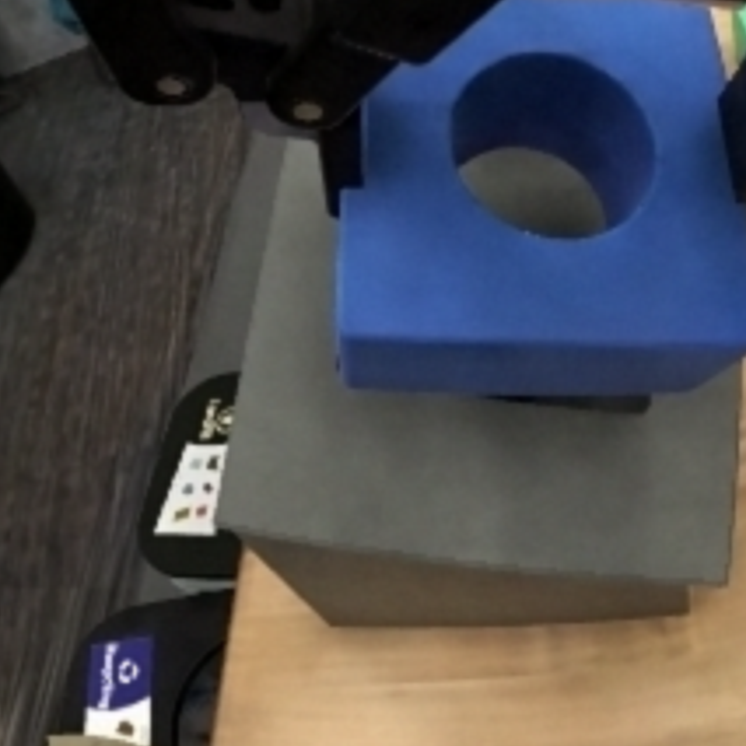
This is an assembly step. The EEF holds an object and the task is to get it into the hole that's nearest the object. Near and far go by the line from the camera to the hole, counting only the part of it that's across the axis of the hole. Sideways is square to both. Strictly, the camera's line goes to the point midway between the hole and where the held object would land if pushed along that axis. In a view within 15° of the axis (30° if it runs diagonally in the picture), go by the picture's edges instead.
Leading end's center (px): [520, 226]
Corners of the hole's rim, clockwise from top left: [378, 96], [657, 136], [650, 417], [333, 377]
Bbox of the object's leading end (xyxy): [339, 76, 697, 395]
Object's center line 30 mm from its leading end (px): [545, 161]
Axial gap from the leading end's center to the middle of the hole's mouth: 25.4 mm
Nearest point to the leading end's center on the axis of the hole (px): [527, 207]
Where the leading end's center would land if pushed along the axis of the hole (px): [503, 264]

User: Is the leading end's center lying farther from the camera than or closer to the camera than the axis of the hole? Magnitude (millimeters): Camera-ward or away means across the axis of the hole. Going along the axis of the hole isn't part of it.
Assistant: Closer, 4.9 mm

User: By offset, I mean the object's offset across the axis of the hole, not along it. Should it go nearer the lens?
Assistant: No

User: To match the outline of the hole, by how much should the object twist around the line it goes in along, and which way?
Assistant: Clockwise, 6°.

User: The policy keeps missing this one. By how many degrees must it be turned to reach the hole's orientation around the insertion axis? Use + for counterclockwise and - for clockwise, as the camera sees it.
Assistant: -6°
